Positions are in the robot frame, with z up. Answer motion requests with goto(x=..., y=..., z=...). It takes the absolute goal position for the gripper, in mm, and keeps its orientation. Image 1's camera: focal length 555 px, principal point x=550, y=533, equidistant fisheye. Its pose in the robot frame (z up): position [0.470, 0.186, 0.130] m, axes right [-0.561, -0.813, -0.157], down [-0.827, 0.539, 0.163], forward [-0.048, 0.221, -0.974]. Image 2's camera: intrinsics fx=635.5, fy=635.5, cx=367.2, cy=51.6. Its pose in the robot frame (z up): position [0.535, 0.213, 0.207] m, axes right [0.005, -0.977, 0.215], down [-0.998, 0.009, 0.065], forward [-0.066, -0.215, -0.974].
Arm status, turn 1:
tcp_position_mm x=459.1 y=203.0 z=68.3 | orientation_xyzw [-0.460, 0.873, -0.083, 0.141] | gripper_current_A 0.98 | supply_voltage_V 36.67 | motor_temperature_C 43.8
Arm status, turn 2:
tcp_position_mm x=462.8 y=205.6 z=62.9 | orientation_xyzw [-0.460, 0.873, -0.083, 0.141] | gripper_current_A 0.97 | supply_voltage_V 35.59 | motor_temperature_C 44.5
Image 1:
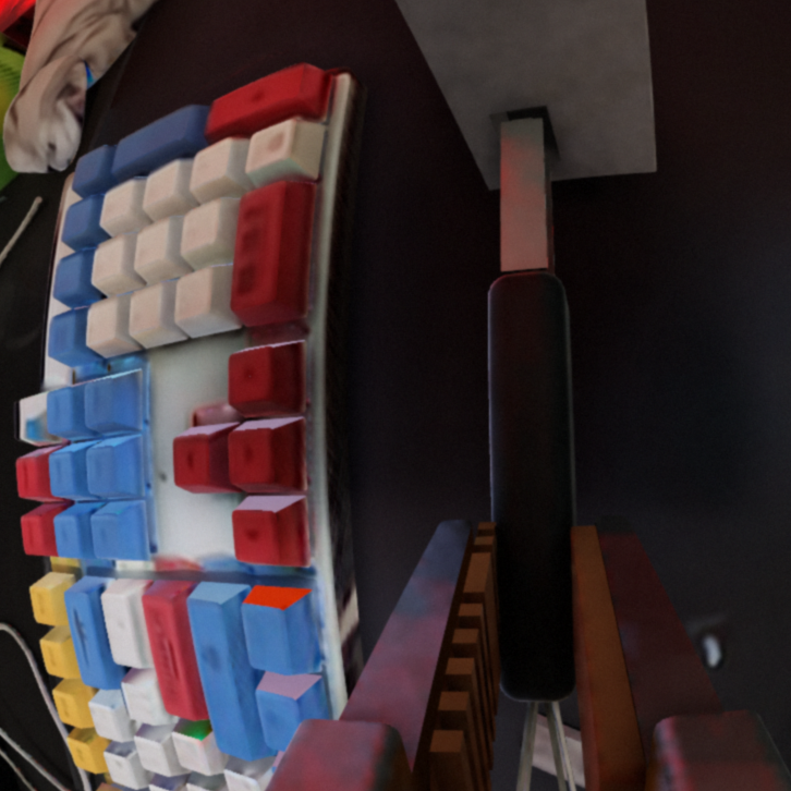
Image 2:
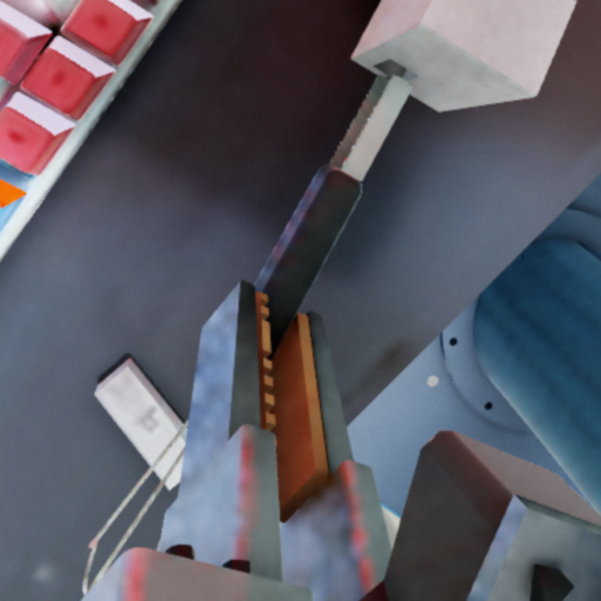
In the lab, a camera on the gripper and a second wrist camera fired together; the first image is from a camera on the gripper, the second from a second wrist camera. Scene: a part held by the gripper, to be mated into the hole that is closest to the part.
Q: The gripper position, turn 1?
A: x=459.1 y=203.0 z=68.3
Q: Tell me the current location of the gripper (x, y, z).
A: x=462.8 y=205.6 z=62.9
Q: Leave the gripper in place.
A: goto(x=462.8, y=205.6, z=62.9)
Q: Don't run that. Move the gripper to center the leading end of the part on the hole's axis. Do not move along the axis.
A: goto(x=462.6, y=206.3, z=60.8)
